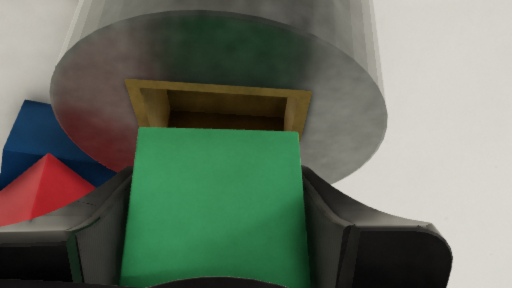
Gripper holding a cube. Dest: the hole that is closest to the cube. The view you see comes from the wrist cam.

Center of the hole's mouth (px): (220, 135)
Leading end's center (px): (218, 166)
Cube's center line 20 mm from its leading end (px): (216, 218)
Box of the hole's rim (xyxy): [138, 87, 298, 172]
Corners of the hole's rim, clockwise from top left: (138, 87), (298, 98), (282, 172), (160, 164)
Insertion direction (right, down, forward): [0.05, -0.85, 0.52]
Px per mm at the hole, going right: 2.7
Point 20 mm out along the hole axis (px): (215, 183)
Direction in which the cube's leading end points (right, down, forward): [-0.02, -0.86, 0.51]
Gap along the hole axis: 13.2 mm
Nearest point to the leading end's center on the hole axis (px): (217, 166)
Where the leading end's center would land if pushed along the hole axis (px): (221, 134)
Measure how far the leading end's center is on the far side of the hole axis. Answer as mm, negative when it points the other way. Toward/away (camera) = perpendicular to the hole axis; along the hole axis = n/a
-0.5
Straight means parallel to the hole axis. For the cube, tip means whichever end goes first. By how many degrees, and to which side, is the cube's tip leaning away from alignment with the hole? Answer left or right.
4 degrees, left
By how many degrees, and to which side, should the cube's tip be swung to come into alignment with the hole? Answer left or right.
4 degrees, right
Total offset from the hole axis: 0.6 mm
